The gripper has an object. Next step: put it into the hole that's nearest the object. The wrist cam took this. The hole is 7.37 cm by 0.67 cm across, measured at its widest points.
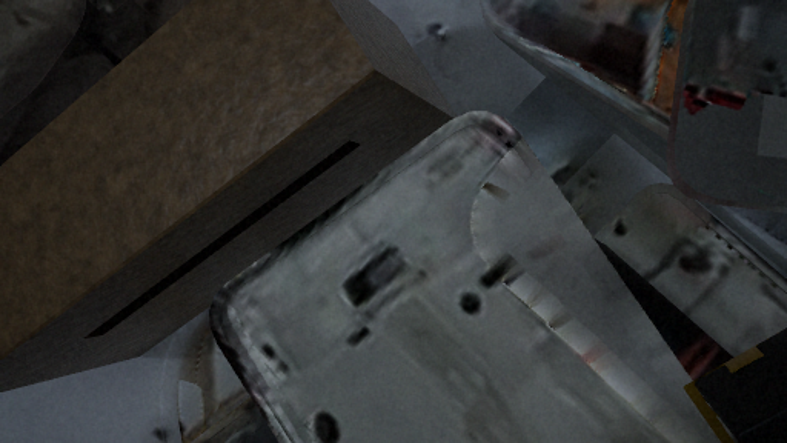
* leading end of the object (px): [336, 205]
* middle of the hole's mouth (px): [216, 245]
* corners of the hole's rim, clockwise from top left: [81, 339], [349, 140], [361, 144], [103, 335]
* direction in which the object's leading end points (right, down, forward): [-0.55, -0.83, 0.09]
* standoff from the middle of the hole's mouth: 0.009 m
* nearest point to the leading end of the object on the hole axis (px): [236, 281]
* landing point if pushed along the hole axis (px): [313, 167]
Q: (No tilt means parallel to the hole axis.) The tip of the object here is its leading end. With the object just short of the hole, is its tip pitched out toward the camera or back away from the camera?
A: Out toward the camera
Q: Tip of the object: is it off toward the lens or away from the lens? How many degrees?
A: Toward the lens, 5°
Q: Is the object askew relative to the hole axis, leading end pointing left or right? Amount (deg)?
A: left, 2°
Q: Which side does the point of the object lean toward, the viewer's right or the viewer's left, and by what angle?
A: The viewer's left, 2°
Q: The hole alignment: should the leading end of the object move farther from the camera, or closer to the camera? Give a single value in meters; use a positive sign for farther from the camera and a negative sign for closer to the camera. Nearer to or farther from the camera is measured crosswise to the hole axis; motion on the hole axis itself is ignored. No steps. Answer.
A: 0.013
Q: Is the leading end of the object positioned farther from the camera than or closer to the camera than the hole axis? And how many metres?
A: closer, 0.013 m
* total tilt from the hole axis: 5°
